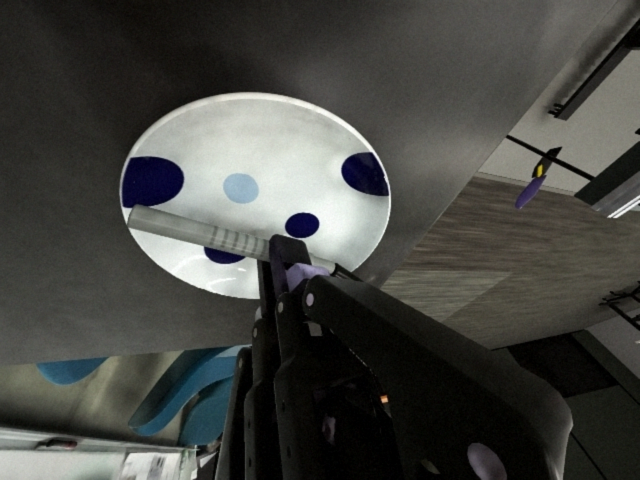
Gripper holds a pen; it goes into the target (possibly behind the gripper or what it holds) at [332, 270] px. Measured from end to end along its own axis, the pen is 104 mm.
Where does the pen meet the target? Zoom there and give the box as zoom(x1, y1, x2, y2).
zoom(290, 220, 390, 320)
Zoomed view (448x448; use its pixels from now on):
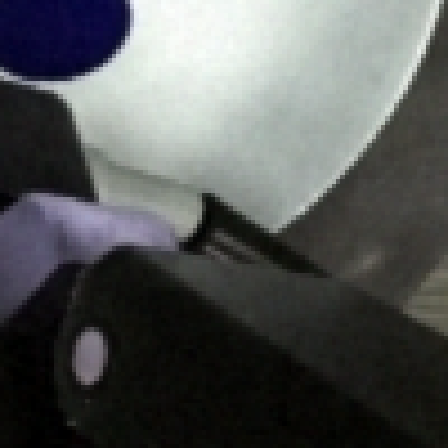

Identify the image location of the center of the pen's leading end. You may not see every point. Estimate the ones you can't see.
[183, 211]

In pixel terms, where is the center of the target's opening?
[190, 225]

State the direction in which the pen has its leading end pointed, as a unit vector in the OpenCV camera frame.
[0.79, 0.27, 0.55]

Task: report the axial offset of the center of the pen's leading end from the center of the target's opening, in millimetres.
6.7 mm

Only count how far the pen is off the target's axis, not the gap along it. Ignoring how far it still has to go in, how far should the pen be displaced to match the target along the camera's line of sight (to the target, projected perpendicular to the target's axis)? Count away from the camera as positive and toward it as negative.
+5.8 mm

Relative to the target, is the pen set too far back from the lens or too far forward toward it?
Too far forward toward the lens, 5.8 mm.

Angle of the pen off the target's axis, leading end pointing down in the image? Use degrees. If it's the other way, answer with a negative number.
-15

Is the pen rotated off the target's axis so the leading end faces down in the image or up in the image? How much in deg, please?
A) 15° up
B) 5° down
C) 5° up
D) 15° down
A

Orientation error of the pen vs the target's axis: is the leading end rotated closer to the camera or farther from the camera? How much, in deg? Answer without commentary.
Farther, 5°

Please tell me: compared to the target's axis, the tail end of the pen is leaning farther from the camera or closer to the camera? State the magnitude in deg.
Closer, 5°
